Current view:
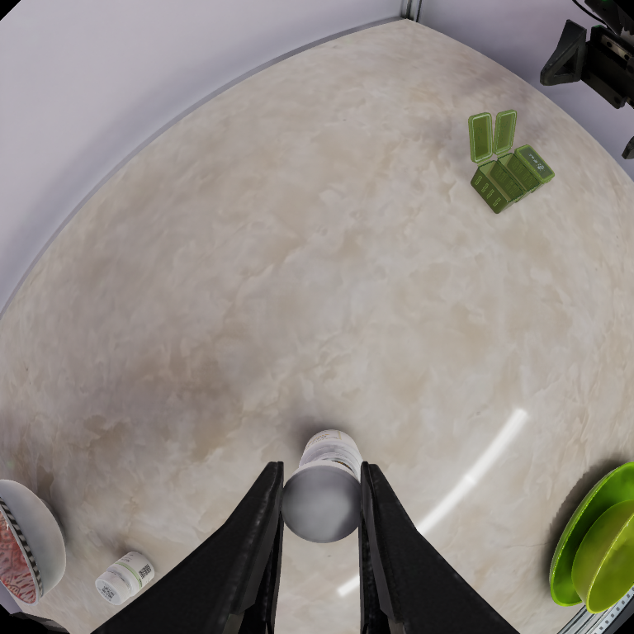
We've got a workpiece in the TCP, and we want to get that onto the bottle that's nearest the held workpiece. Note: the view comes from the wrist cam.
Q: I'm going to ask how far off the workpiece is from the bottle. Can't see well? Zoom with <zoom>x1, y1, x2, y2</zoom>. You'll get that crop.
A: <zoom>240, 400, 400, 560</zoom>
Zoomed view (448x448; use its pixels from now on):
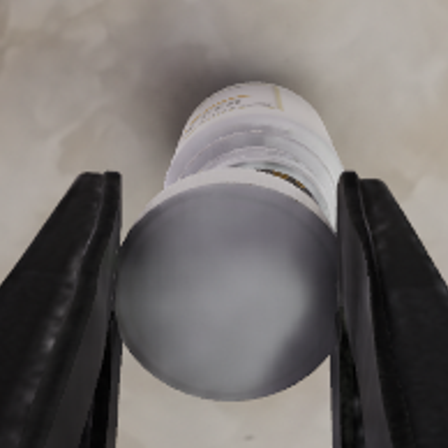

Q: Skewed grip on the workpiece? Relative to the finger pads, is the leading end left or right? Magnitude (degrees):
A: left, 0.2 degrees

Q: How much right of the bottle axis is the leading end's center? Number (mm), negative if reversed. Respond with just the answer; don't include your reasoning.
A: -3.5

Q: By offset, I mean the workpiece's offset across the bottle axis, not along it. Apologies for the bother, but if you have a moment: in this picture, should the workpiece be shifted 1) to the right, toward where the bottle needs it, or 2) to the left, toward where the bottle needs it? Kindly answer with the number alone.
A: 1

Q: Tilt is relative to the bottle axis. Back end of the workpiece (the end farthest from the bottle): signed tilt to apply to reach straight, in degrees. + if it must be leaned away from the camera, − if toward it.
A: 7.2°

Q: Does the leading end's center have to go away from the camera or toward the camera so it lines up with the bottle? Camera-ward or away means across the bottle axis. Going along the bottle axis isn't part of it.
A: away

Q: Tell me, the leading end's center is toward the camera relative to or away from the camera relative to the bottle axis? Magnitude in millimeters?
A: toward, 3.5 mm
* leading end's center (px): (231, 271)
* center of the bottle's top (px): (256, 231)
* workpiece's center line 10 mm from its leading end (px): (230, 291)
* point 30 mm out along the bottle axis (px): (258, 302)
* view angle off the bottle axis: 18.8 degrees
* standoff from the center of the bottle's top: 27.4 mm
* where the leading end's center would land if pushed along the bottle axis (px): (235, 211)
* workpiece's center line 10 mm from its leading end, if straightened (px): (230, 300)
